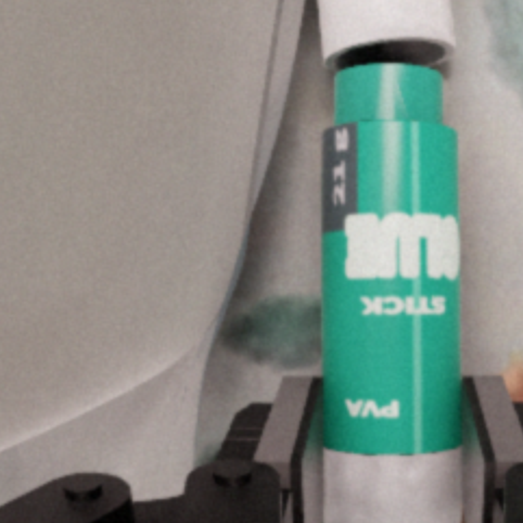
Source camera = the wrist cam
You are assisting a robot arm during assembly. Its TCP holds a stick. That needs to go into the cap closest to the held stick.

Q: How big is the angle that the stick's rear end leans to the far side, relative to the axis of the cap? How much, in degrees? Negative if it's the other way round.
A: -1
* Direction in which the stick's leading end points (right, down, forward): [-0.01, -0.99, 0.15]
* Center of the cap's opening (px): [390, 57]

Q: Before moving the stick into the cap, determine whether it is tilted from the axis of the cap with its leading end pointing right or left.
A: Right

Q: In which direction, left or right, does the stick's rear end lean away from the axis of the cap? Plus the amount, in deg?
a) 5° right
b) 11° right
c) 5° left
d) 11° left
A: c
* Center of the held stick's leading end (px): [388, 77]
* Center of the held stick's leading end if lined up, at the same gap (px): [392, 79]
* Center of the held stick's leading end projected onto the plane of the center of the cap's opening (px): [386, 55]
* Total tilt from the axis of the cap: 5°
